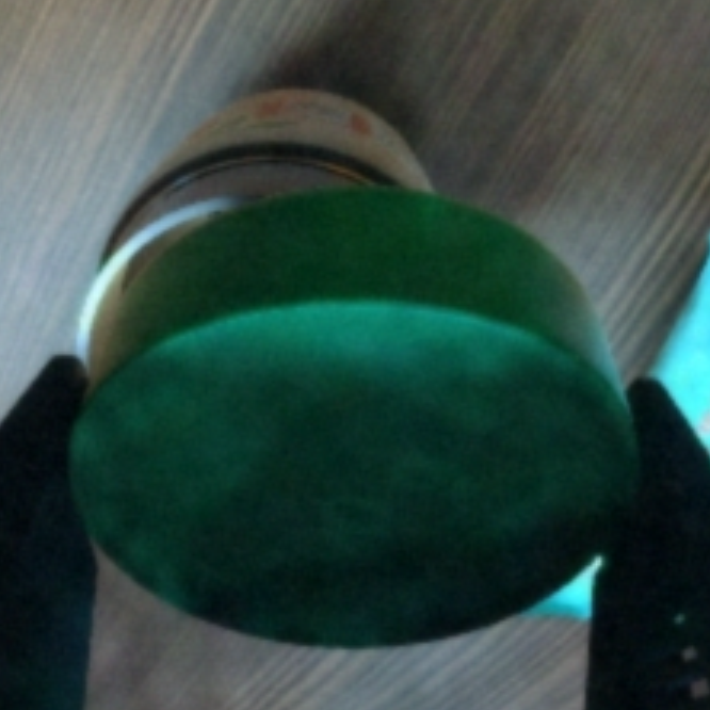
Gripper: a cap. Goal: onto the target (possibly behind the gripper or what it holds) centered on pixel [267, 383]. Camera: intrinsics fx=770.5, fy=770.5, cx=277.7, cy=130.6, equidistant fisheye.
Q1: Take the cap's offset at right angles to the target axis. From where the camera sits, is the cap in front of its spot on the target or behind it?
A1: in front
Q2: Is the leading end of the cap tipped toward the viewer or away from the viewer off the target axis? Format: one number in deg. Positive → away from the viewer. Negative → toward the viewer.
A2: -14
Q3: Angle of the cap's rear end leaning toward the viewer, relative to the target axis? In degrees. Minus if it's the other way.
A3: -14
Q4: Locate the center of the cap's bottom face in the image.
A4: (354, 405)
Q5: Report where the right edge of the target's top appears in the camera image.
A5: (464, 394)
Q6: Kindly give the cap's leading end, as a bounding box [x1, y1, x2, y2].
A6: [105, 184, 606, 546]
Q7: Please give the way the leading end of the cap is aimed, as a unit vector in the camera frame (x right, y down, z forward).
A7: [0.09, -0.42, 0.90]
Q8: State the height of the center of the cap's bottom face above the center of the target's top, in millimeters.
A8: 12
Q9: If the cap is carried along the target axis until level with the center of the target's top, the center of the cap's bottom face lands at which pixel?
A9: (353, 363)
